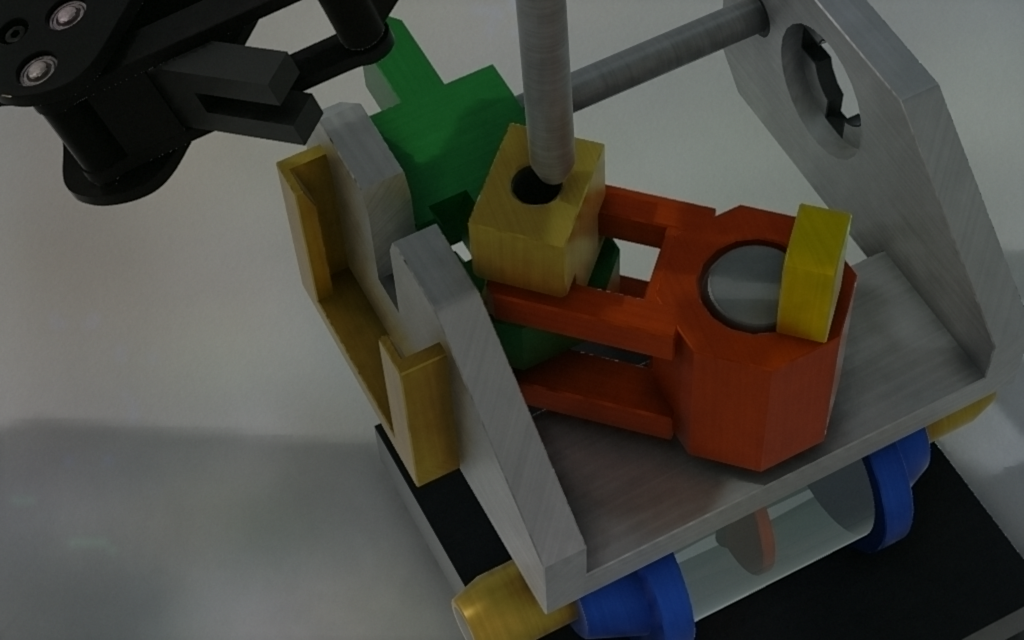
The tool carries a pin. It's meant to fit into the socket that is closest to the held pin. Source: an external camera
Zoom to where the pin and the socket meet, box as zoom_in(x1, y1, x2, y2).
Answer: zoom_in(450, 10, 640, 200)
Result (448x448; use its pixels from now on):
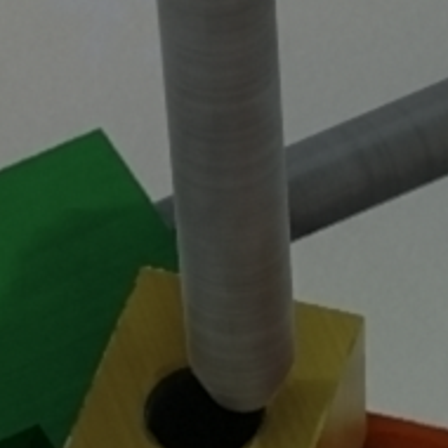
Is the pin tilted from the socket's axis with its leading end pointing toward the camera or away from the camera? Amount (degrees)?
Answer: Toward, 1°
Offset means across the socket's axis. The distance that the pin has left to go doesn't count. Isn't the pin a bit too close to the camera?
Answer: Yes
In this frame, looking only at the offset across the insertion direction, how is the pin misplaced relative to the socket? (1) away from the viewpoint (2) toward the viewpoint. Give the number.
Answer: 2
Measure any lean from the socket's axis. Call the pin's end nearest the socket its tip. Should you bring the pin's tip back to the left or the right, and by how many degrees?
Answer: The left, 2°
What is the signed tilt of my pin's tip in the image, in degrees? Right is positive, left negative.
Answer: 2°
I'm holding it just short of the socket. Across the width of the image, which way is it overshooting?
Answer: To the right.
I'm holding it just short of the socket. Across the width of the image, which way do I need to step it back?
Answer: To the left.
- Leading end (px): [244, 386]
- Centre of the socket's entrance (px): [203, 408]
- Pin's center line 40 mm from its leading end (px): [216, 13]
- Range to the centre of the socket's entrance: 34.5 cm
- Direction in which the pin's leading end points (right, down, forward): [0.06, 0.56, 0.82]
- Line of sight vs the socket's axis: 38°
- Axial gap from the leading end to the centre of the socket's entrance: 3.7 mm
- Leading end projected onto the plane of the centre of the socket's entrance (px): [245, 416]
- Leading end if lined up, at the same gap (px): [202, 377]
